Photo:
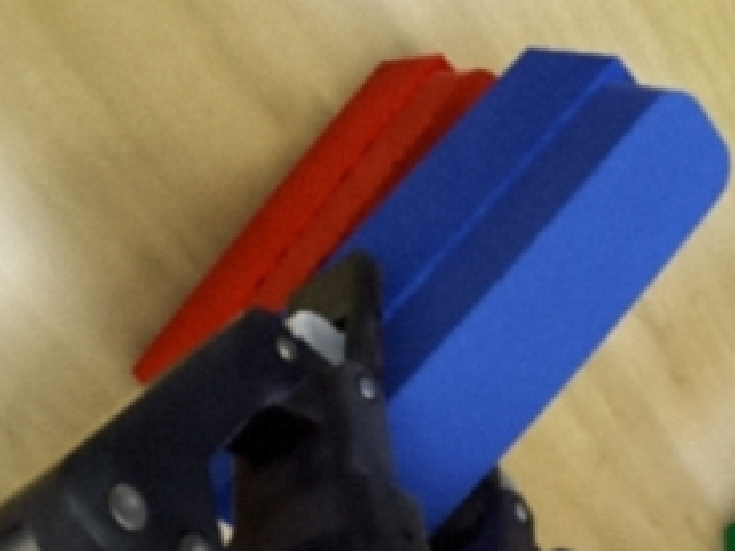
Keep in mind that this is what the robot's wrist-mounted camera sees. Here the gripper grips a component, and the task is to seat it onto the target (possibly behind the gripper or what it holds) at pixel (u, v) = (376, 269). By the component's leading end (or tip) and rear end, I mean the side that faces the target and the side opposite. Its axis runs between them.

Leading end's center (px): (395, 274)
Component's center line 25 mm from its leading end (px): (438, 305)
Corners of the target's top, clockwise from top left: (479, 54), (542, 126), (269, 492), (182, 433)
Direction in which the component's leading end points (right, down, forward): [-0.42, -0.15, 0.89]
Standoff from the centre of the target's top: 10.9 mm
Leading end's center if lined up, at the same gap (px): (396, 276)
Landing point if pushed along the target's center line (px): (375, 267)
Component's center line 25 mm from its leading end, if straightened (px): (449, 291)

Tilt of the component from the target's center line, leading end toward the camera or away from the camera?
Away

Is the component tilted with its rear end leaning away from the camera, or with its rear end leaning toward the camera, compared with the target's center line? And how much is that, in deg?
3 degrees toward

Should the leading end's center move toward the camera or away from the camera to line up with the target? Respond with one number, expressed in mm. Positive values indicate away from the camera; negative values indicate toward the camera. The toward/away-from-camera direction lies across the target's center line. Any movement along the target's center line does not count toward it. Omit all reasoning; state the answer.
0.3

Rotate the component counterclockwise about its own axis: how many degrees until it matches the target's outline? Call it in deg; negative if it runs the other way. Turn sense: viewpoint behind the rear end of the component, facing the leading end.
1

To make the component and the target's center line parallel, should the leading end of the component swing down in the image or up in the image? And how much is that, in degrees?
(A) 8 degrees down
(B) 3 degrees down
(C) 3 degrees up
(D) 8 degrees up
A
